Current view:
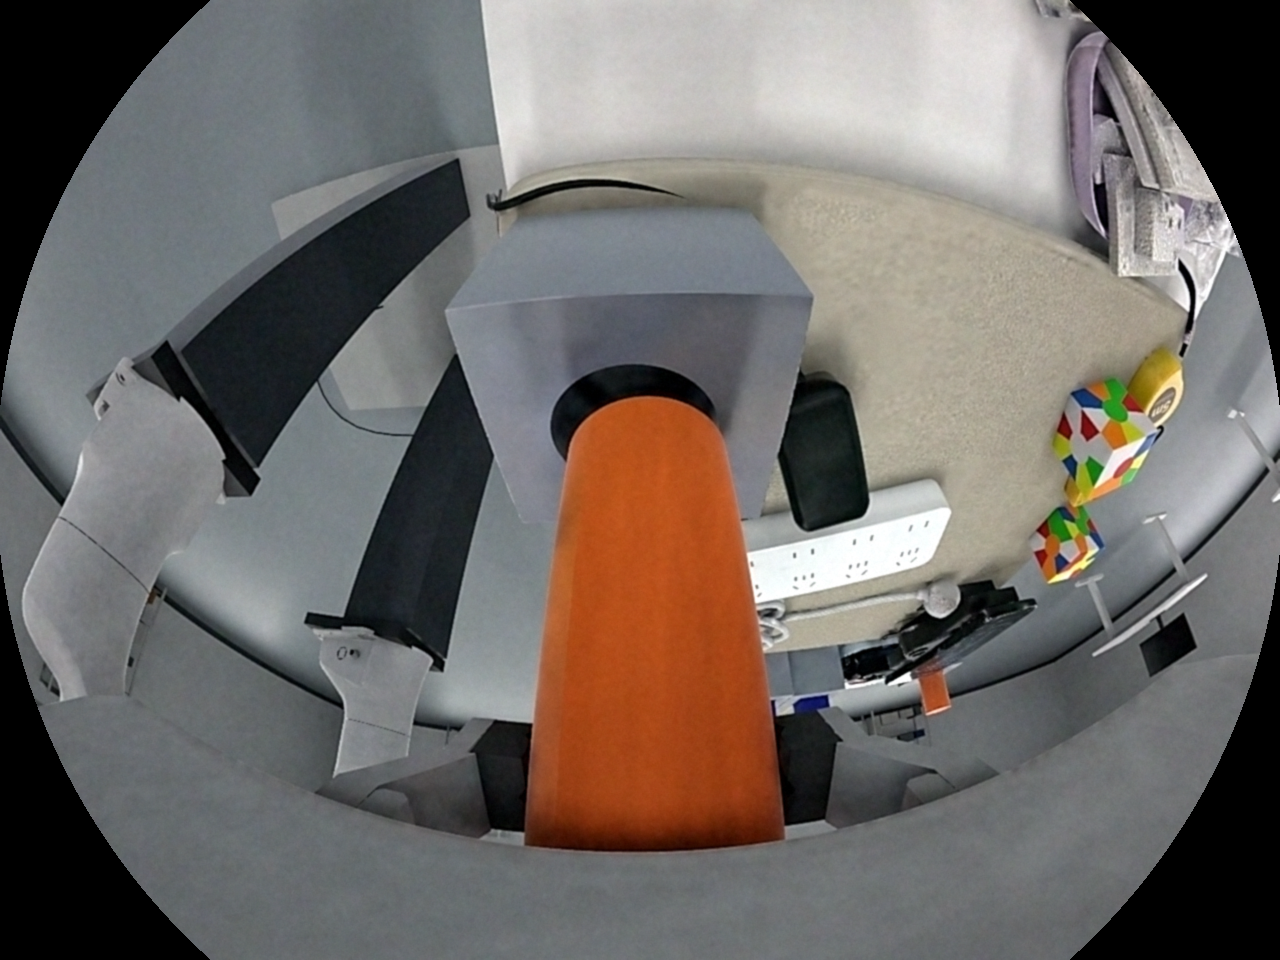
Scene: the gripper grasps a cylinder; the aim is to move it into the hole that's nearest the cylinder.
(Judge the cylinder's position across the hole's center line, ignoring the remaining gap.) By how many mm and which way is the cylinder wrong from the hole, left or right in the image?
4 mm right

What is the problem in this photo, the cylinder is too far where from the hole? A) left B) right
B

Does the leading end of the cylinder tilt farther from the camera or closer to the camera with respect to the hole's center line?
Farther

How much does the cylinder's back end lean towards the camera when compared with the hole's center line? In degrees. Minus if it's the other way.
4

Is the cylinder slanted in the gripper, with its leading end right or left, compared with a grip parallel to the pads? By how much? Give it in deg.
0°

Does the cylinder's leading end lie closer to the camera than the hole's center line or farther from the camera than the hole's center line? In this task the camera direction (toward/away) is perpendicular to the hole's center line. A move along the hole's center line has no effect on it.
Farther

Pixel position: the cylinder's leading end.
[647, 459]

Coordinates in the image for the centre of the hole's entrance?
[634, 433]

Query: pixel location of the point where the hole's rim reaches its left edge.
[550, 434]

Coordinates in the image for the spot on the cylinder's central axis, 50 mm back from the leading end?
[651, 617]

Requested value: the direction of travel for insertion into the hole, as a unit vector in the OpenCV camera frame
[-0.01, -0.76, 0.66]

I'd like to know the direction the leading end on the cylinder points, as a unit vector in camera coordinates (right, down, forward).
[0.00, -0.71, 0.70]

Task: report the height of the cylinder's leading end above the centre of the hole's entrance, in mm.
7 mm

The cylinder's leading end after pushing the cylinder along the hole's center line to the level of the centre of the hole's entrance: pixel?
[647, 443]

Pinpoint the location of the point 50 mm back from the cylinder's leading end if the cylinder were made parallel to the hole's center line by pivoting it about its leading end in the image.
[651, 623]

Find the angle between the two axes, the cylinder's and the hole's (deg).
4°
